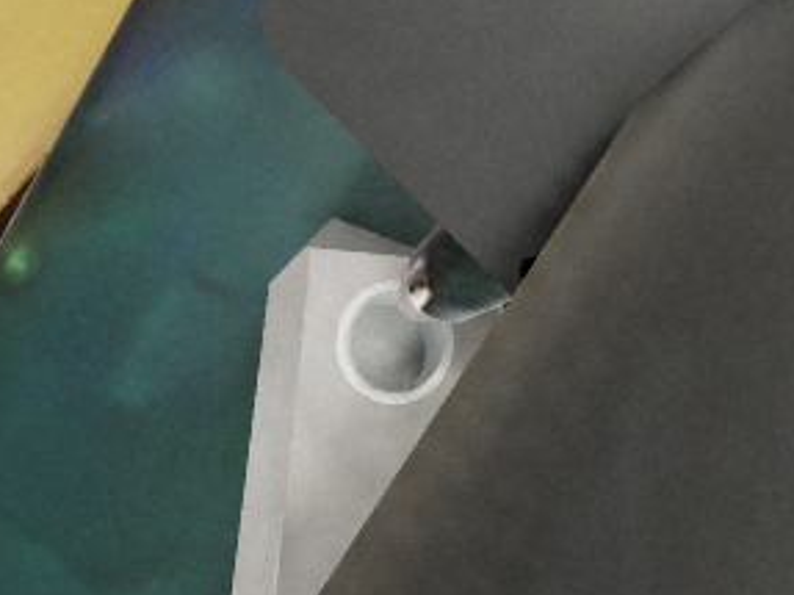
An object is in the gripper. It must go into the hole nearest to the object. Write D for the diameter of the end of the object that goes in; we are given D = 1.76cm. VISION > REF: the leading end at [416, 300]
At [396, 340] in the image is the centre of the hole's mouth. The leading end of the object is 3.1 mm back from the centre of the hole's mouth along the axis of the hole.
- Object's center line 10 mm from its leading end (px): [444, 281]
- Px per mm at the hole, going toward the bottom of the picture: 5.0
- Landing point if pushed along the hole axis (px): [410, 304]
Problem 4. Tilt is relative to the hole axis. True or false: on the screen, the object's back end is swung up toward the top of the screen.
True
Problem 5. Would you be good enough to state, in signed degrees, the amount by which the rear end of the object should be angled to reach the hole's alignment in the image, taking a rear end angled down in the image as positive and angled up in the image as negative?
+9°
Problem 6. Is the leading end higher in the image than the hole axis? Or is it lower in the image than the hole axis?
Higher
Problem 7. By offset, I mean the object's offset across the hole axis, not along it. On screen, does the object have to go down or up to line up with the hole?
Down
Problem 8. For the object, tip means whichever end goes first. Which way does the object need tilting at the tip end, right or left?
Right
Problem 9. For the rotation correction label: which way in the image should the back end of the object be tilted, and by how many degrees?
Left, 10°
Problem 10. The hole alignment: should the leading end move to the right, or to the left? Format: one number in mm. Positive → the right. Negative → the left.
-1.6
